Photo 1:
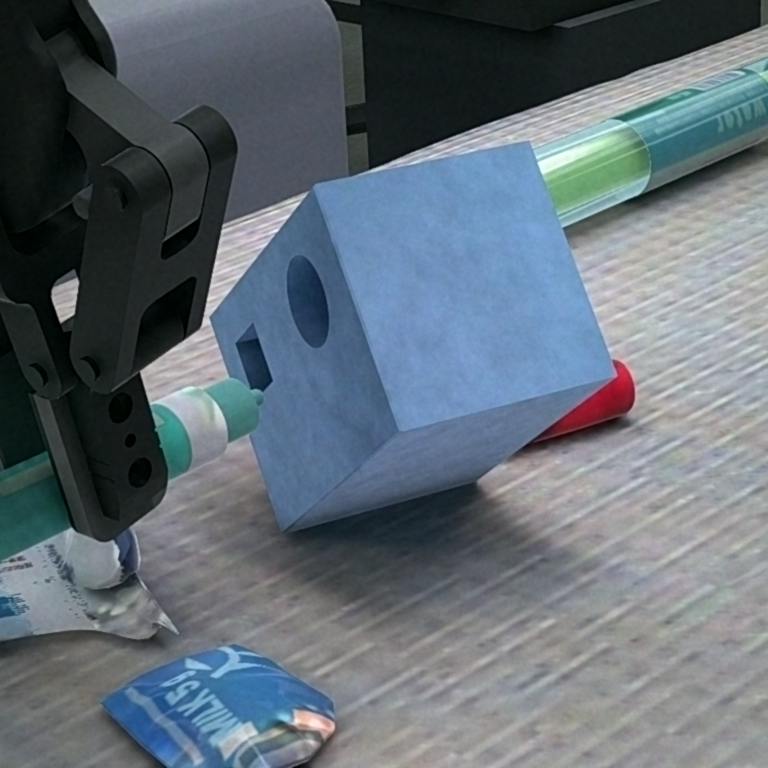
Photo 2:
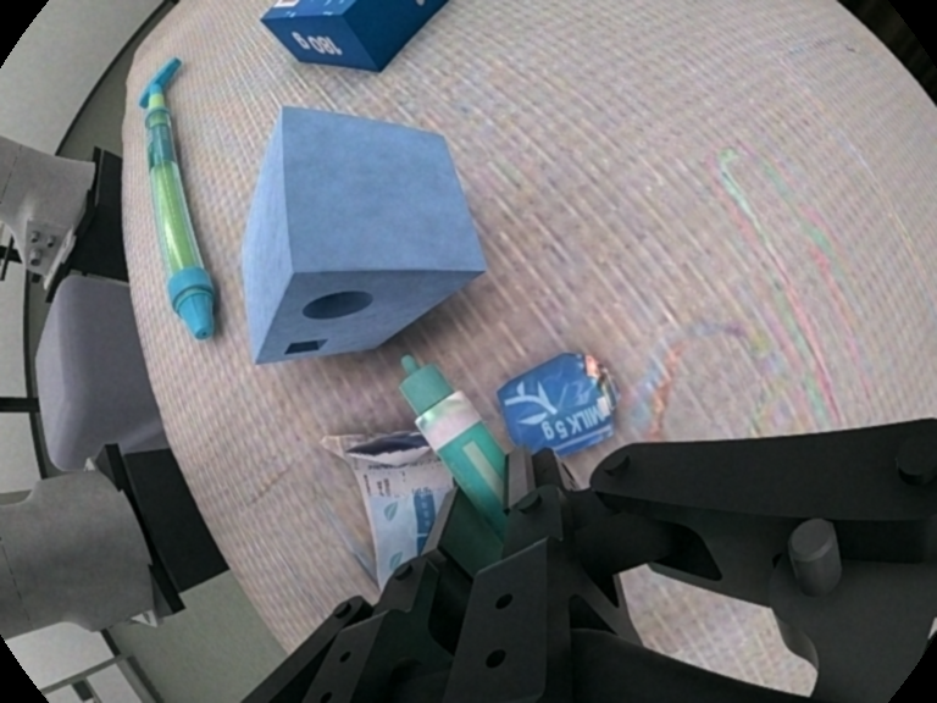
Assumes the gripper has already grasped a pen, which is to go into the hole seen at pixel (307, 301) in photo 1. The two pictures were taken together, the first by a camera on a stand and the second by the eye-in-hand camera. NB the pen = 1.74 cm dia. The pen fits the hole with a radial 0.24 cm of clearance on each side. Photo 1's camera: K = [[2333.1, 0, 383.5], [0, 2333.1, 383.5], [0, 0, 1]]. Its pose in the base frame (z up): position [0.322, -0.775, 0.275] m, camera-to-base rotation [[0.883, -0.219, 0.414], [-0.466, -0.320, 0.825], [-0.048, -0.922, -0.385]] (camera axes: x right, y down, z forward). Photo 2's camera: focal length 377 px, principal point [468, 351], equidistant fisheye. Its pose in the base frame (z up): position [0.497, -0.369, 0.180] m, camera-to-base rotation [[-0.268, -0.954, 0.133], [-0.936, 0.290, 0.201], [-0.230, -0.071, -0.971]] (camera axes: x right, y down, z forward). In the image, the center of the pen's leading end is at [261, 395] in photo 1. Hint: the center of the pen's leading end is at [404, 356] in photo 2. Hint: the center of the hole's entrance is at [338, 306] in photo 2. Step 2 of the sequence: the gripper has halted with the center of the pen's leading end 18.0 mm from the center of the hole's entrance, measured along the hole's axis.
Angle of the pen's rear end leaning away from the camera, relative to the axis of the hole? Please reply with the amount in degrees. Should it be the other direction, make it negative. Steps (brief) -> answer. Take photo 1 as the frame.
If it were straight, the pen would be seen about 69° from end-on
It's seen about 51° from end-on
Its rear end leans 69 - 51 = 18° nearer to the camera, so its leading end points further from the camera
Final answer: -18
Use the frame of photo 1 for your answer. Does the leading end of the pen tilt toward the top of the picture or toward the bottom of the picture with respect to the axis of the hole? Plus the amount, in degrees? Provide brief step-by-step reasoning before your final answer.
Leading end at [261, 395]
50 mm back along its center line: [96, 472]
If it were straight, that would be at [54, 445]
The difference has a component of 33.7 px toward the bottom of the picture
At about 4.64 px/mm, that's 33.7 / 4.64 = 7.3 mm
Its rear end leans asin(7.3 / 50) = 8° that way, so its leading end points toward the top of the picture
Final answer: 8 degrees up
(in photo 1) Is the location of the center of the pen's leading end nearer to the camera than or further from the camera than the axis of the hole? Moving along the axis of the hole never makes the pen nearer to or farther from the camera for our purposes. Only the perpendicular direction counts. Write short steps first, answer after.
Photo 1: leading end at [261, 395], hole at [307, 301]
Photo 2: leading end at [404, 356], hole at [338, 306]
Let g be the gap along the axis, d the offset away from photo 1's camera, and s the offset downward in photo 1
s ≈ 18.4 mm
In photo 1 it looks 14.8 mm out along the axis: 0.92 g + 0.39 d - 0.01 s = 14.8
In photo 2 it looks 17.2 mm across the axis (right is positive): -0.6 d + 0.8 s = 17.2
Solving: g = 18.0 mm, d = -4.1 mm
Final answer: Nearer
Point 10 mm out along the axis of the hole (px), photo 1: [268, 310]
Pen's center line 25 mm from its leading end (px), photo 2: [449, 422]
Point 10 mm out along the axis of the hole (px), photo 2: [344, 337]
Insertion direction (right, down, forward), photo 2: [-0.27, -0.95, 0.13]
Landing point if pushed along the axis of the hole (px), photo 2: [391, 303]
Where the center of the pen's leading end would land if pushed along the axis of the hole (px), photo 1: [332, 377]
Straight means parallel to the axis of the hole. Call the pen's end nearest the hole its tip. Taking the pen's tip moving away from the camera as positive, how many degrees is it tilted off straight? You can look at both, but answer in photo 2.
8°
